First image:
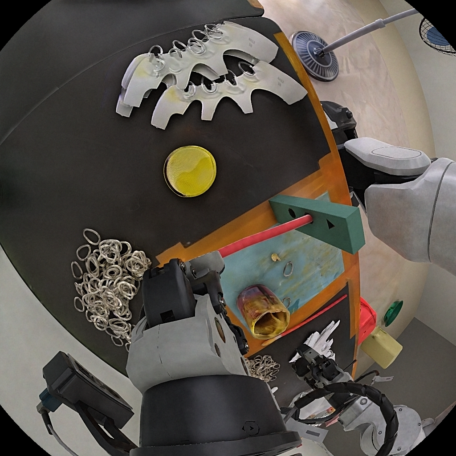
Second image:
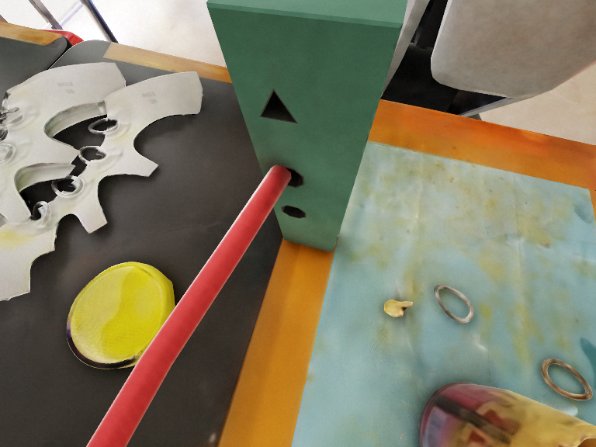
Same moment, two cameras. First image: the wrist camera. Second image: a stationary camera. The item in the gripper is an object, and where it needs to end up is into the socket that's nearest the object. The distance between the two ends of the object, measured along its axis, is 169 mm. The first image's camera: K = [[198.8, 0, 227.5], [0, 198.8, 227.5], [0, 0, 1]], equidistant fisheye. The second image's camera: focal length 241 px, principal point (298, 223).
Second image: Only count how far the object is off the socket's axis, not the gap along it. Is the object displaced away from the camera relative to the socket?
No
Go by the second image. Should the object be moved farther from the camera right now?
Yes
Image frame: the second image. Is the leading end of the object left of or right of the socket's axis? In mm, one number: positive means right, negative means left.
-3.1
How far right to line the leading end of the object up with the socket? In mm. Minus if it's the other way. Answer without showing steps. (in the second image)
3.1
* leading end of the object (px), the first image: (310, 218)
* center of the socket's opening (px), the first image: (308, 218)
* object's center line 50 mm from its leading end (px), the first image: (271, 236)
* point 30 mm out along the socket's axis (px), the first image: (287, 232)
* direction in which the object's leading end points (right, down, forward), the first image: [0.91, -0.38, 0.17]
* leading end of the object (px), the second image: (281, 172)
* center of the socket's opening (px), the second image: (287, 177)
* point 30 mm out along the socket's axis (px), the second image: (265, 242)
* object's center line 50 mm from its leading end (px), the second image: (217, 286)
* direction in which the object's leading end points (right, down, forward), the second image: [0.41, -0.84, 0.35]
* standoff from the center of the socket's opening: 1.1 mm
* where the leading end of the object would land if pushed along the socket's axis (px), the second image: (282, 169)
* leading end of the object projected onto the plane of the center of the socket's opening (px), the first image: (310, 217)
